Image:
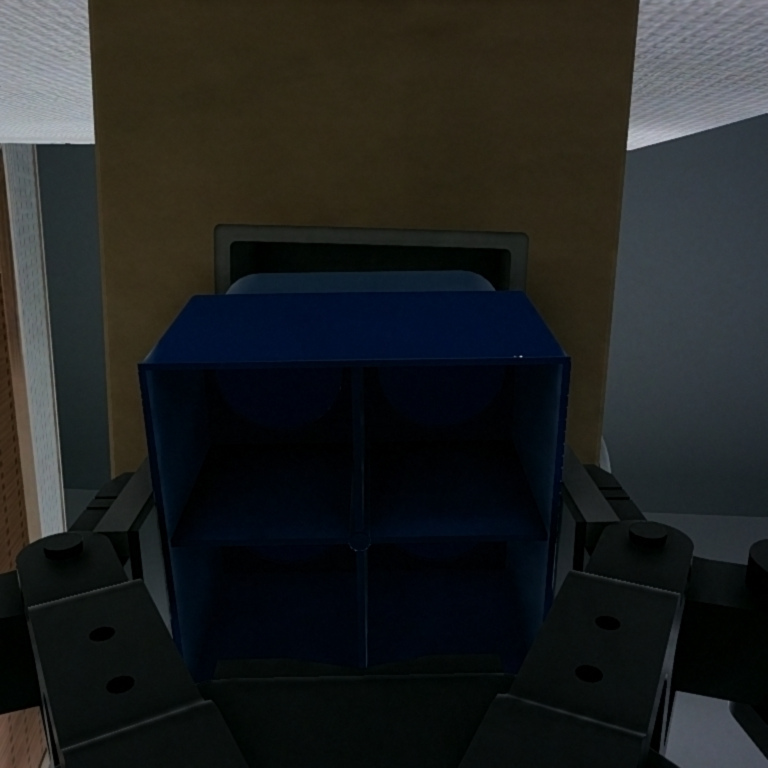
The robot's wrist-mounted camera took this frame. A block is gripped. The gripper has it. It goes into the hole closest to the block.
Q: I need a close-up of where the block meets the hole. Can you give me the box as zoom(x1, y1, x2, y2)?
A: zoom(40, 160, 510, 630)
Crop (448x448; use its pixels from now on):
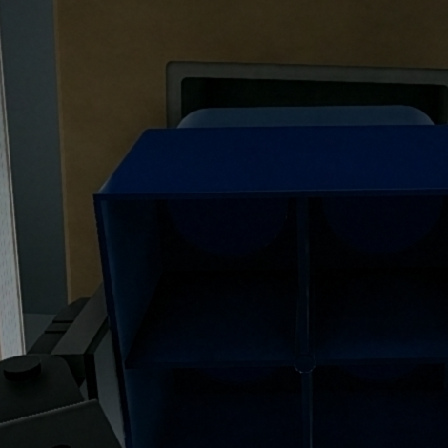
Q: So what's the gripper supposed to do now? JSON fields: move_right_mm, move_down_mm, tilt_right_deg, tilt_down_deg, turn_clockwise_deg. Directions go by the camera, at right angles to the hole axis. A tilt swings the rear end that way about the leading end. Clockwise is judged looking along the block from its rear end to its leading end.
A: {"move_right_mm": 0.2, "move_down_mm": -2.7, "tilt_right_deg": -4, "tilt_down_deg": -10, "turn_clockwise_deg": 2}
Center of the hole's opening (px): (311, 212)
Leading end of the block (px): (308, 229)
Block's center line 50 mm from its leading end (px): (306, 340)
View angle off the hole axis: 13°
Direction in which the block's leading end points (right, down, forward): [-0.02, -0.37, 0.93]
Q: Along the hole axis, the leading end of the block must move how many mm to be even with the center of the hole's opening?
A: Unclear from nearly end-on: about 0 to 12 mm. A look from the side would help.
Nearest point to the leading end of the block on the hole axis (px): (308, 218)
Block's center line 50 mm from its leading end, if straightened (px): (283, 296)
